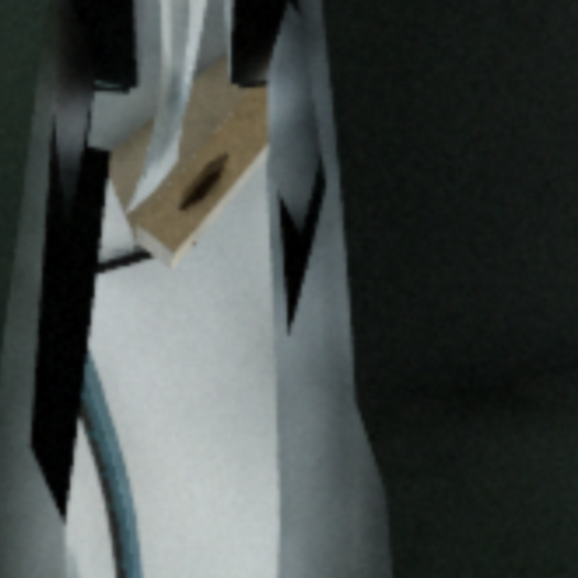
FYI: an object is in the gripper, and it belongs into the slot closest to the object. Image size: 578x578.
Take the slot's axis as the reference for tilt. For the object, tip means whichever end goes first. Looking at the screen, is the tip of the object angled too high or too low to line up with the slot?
Too high
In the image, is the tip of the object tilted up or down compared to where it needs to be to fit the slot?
up
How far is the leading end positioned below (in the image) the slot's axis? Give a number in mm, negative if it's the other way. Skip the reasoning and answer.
1.4
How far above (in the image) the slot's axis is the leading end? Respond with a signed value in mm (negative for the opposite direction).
-1.4
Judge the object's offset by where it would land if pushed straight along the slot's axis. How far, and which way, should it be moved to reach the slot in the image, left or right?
11.7 mm right
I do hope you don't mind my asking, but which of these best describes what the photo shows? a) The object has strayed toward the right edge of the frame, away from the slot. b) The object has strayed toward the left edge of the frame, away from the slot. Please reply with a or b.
b
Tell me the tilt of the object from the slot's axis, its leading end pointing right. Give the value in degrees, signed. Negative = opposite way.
1
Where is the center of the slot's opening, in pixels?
(204, 182)
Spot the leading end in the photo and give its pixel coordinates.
(152, 188)
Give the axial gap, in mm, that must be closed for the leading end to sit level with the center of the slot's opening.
Can't tell exactly from nearly end-on: probably 0 to 9 mm. A look from the side would help.
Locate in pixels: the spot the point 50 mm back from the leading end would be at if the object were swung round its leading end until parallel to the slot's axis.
(156, 127)
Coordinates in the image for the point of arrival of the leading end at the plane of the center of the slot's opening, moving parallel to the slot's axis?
(152, 190)
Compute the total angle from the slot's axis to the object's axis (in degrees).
4 degrees
